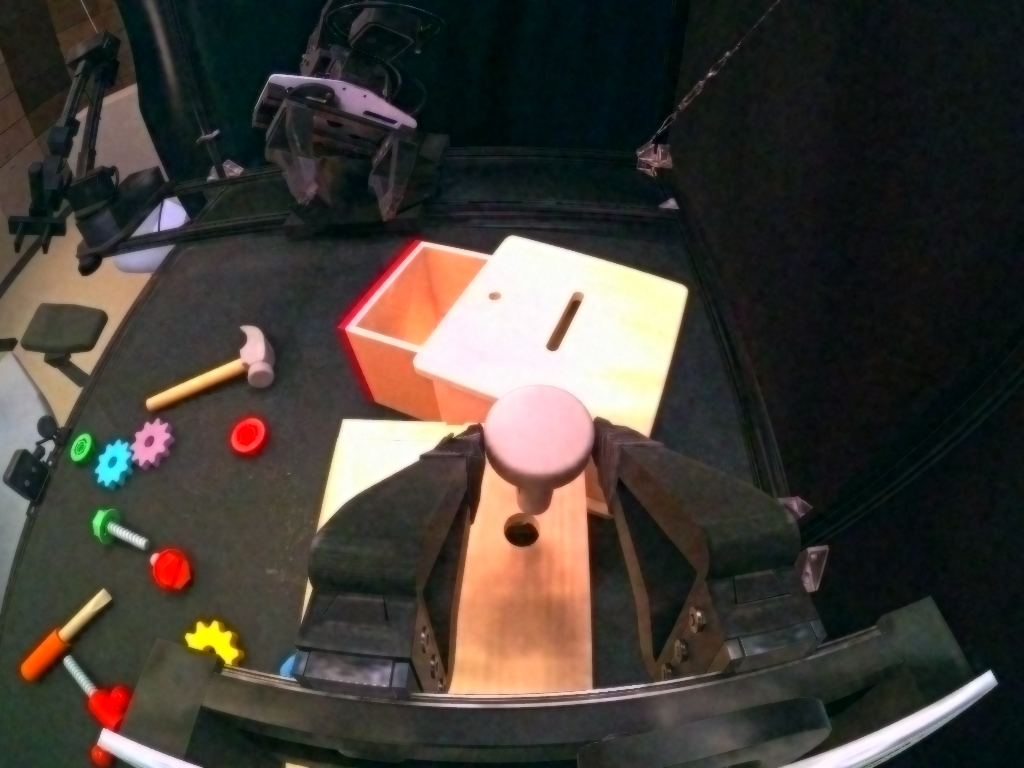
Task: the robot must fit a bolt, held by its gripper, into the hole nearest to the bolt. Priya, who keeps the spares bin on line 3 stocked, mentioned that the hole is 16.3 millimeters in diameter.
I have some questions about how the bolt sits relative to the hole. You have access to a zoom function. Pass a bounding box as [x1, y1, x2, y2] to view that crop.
[440, 400, 620, 580]
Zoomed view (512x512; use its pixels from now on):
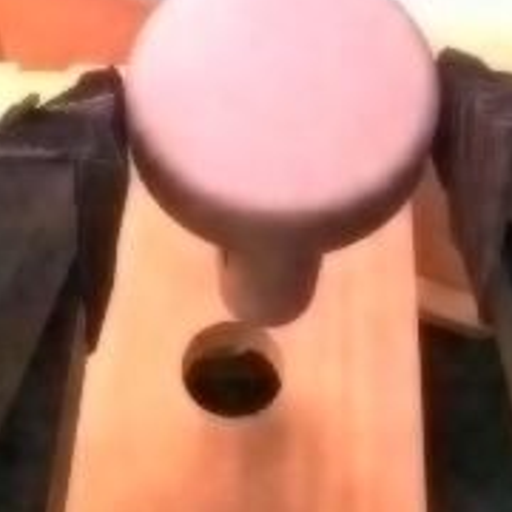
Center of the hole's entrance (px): [233, 368]
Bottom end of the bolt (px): [266, 284]
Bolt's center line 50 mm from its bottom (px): [281, 102]
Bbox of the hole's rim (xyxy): [181, 320, 285, 417]
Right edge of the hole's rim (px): [285, 372]
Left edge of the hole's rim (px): [181, 364]
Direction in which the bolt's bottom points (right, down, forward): [0.01, 0.61, 0.79]
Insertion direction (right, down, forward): [0.00, 0.60, 0.80]
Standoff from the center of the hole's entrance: 26.2 mm
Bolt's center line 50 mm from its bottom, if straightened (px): [284, 107]
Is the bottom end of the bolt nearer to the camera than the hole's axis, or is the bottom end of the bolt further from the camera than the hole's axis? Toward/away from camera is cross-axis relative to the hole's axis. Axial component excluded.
Further
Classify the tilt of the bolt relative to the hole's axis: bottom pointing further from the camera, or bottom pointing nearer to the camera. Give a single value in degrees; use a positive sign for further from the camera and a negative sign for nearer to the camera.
-1
